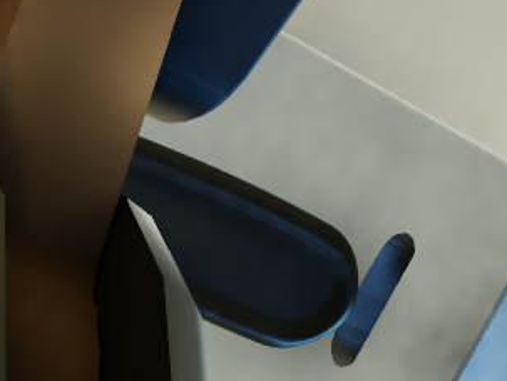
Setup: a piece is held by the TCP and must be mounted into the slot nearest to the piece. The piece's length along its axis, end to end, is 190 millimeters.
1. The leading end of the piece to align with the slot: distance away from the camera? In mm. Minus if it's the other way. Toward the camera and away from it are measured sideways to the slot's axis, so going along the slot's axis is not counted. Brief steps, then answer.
Leading end at [346, 307], slot at [370, 298]
Gap along the axis ≈ 8.3 mm
Pushed straight in, it lands at [389, 328]
Its miss has a component of 27.7 px closer to the camera
Scale that way ≈ 5.69 px/mm
Offset = 27.7 / 5.69 = 4.9 mm
So: 4.9
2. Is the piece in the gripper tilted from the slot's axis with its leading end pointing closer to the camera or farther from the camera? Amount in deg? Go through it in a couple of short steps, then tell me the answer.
If it were straight, the piece would be seen about 45° from end-on
It's seen about 46° from end-on
Its rear end leans 46 - 45 = 1° farther from the camera, so its leading end points closer to the camera
So: 1° closer
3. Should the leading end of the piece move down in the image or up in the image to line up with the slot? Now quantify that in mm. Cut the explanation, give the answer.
2.7 mm up
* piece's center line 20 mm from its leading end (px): [239, 255]
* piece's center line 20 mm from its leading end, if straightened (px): [239, 256]
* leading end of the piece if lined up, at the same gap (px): [328, 278]
